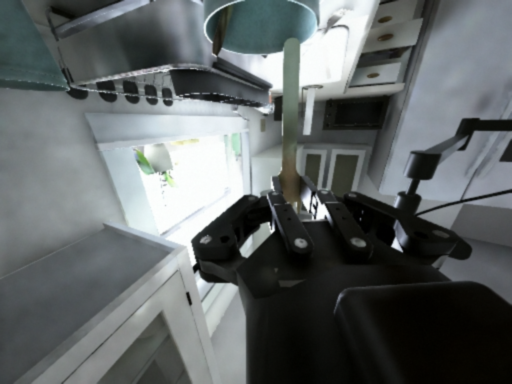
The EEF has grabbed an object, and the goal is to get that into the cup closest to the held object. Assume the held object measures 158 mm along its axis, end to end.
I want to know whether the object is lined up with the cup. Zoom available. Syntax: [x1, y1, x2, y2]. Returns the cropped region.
[190, 0, 470, 280]
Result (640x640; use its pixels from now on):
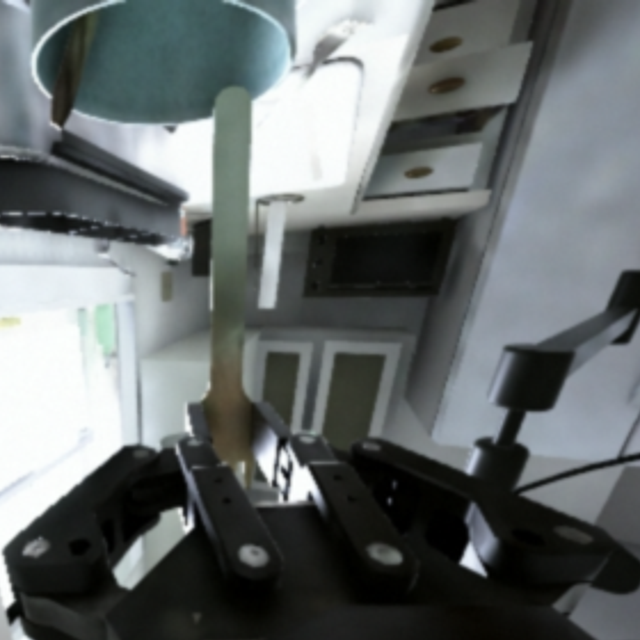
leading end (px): (233, 88)
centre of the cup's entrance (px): (162, 79)
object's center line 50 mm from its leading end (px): (229, 240)
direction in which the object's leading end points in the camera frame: [-0.03, -0.96, -0.28]
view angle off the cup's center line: 70 degrees
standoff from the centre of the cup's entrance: 1.7 mm
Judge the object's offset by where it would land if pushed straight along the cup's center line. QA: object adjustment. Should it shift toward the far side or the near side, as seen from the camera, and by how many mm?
Near side, 6.3 mm
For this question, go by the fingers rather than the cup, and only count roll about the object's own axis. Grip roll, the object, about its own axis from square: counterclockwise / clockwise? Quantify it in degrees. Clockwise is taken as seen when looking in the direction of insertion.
Hard to tell from this view: somewhere between 13 degrees clockwise and 15 degrees counterclockwise. I'd look again from closer, or from another side.
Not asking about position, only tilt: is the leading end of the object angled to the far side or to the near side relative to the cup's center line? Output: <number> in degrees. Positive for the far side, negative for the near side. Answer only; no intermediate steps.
+7
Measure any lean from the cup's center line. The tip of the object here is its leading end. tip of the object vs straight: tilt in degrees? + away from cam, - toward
+7°
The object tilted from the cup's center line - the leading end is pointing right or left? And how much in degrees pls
left, 1 degree
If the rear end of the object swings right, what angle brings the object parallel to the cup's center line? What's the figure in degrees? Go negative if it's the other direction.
-1
